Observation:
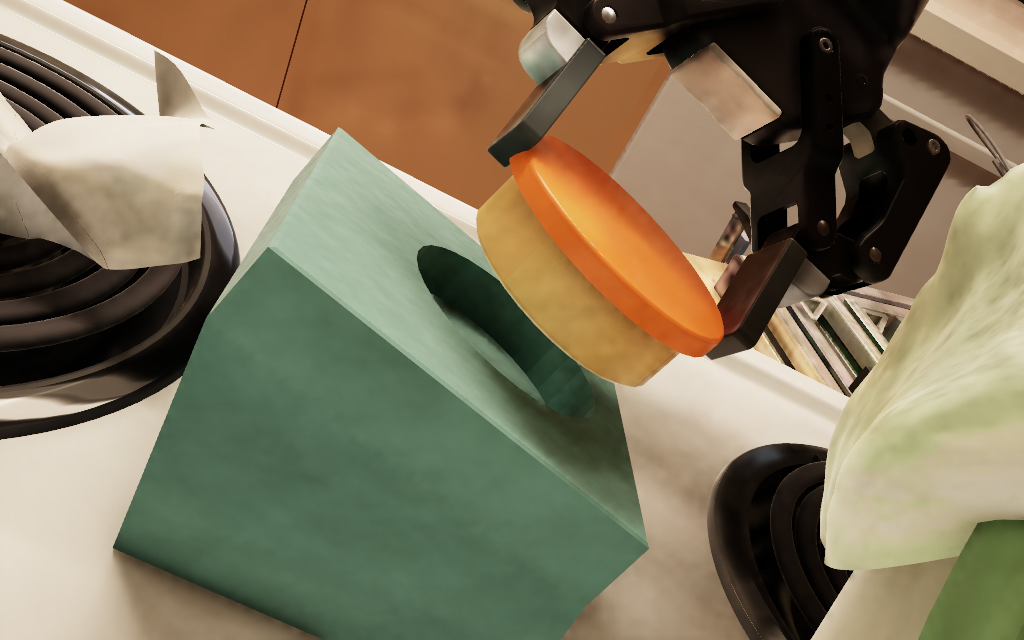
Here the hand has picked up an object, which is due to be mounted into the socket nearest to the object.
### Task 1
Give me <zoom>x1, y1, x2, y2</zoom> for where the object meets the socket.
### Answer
<zoom>290, 110, 670, 490</zoom>
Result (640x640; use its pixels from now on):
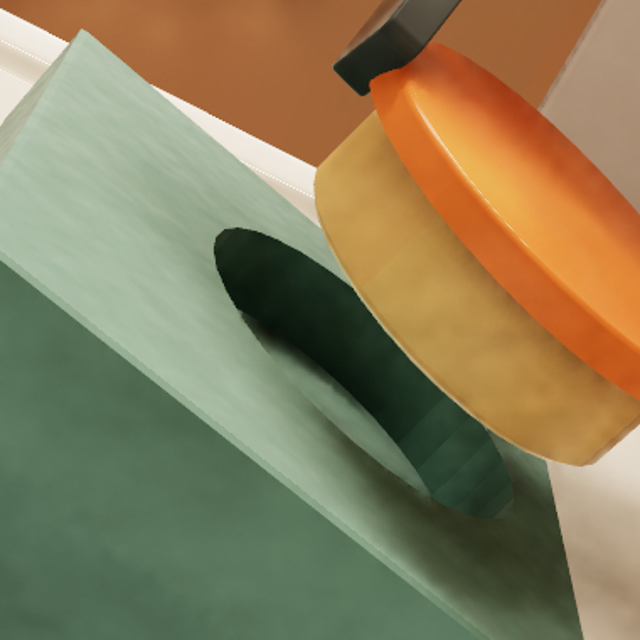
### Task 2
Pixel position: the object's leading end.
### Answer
[455, 315]
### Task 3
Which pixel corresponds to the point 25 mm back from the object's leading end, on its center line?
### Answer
[560, 217]
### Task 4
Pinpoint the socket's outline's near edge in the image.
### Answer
[322, 413]
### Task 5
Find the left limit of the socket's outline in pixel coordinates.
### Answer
[223, 229]
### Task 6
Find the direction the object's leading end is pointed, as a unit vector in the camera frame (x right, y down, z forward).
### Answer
[-0.68, 0.65, 0.34]
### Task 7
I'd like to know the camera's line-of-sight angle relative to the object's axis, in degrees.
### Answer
73°
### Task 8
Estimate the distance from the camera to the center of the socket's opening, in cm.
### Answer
34.6 cm
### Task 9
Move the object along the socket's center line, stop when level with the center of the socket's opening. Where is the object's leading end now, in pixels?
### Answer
[375, 397]
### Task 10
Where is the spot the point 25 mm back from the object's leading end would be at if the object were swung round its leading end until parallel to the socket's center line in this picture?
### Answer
[557, 210]
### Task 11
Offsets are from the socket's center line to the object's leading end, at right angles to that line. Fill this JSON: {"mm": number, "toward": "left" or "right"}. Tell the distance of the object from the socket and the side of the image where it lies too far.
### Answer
{"mm": 4, "toward": "right"}
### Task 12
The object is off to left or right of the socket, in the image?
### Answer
Right
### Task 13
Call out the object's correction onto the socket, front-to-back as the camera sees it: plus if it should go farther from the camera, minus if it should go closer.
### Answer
+9 mm
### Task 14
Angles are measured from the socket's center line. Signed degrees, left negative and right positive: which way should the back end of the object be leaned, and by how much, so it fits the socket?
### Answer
-3°
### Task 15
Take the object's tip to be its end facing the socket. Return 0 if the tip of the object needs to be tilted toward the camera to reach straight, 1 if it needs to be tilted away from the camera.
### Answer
0
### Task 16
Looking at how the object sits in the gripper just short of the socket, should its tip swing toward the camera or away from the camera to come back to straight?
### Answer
Its tip should swing 4° toward the camera.
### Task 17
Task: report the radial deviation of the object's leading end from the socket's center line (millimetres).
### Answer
10 mm
